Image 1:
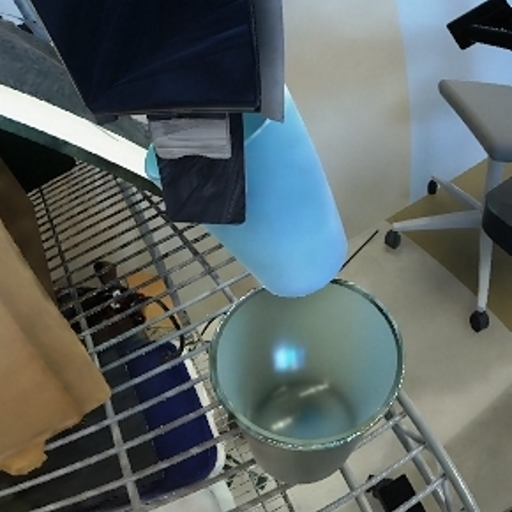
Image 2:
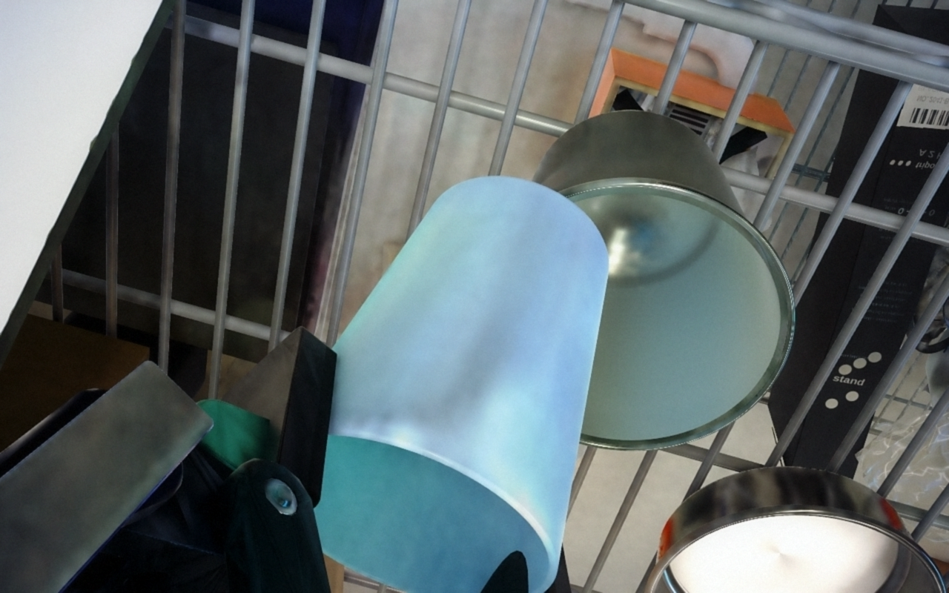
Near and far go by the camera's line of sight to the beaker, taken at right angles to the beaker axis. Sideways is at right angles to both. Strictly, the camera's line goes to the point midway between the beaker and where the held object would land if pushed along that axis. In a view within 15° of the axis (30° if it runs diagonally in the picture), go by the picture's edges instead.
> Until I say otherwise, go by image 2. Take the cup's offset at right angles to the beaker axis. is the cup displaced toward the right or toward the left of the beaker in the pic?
toward the left
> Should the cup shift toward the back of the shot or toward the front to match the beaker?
Toward the back
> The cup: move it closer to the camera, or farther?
Farther
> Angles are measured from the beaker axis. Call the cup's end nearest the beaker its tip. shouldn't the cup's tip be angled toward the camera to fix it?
no
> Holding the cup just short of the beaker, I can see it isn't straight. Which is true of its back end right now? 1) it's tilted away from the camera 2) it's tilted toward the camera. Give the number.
1
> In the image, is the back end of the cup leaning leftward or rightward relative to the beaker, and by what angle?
Leftward, 9°
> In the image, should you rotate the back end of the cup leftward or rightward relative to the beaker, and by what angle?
Rightward, 9°
